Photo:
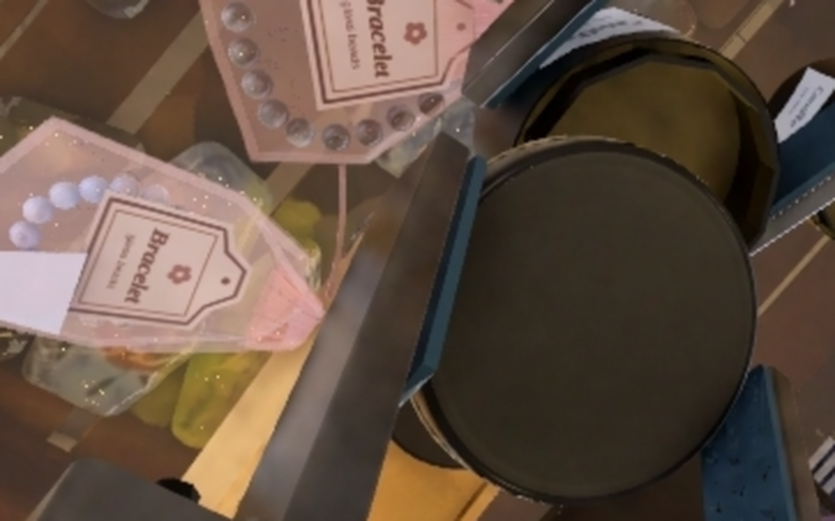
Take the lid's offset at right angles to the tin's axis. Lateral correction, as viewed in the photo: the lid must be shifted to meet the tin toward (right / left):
Right
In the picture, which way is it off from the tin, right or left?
left
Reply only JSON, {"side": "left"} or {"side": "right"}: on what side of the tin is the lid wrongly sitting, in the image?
{"side": "left"}
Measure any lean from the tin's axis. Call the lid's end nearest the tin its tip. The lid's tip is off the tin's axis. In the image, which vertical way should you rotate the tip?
Up
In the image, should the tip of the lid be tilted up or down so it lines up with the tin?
up
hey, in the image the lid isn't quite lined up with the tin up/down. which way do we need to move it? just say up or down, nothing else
up
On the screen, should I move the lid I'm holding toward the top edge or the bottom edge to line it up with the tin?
top
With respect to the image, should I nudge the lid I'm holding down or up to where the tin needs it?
up
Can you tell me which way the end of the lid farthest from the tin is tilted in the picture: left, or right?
Right
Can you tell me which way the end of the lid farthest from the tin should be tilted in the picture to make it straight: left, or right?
Left
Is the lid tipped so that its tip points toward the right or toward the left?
Its tip points toward the left.
